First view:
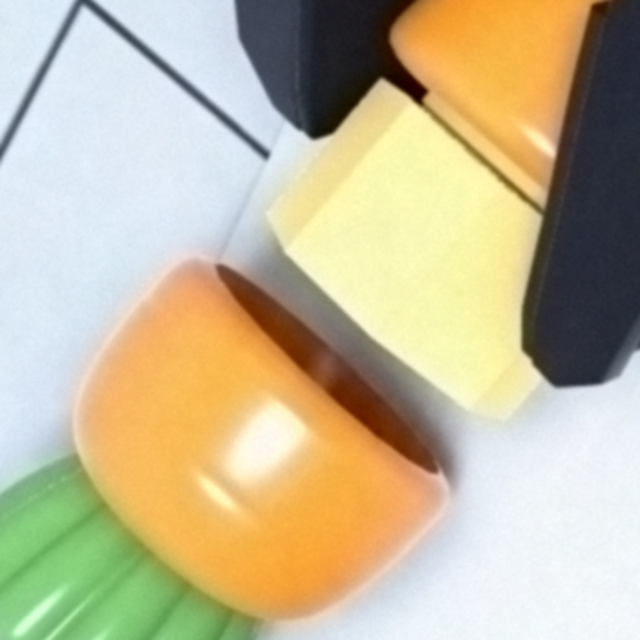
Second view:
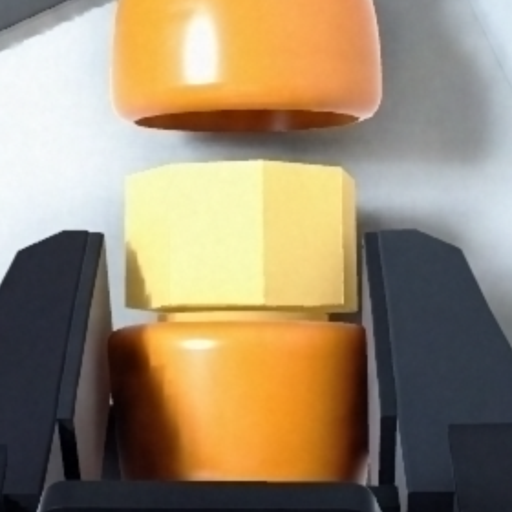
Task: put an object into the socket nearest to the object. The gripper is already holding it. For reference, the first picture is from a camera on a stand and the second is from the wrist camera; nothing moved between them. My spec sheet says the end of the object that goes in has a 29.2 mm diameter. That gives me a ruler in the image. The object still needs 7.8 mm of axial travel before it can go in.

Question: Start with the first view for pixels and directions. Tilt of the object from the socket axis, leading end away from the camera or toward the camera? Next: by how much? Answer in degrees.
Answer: away, 4 deg
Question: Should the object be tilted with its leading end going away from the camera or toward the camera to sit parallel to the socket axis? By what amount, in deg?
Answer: toward, 4 deg
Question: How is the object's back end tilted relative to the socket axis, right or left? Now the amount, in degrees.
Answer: left, 3 deg
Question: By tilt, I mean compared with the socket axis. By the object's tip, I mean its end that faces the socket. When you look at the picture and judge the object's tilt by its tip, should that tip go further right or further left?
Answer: The tip should go further left.
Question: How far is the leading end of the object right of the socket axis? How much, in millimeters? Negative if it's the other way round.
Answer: 1
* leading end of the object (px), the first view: (386,318)
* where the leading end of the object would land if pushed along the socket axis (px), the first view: (333,374)
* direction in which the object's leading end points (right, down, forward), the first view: [-0.66, 0.74, 0.14]
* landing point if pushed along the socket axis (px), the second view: (240,121)
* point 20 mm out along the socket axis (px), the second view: (247,268)
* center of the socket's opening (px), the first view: (329,370)
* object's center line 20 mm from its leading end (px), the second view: (242,326)
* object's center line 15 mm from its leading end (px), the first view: (485,206)
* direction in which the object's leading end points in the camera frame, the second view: [0.00, -0.99, 0.14]
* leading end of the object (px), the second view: (241,178)
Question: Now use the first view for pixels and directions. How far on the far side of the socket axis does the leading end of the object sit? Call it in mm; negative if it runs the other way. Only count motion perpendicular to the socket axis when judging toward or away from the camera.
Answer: 0
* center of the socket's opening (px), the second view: (245,120)
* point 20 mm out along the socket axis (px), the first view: (467,226)
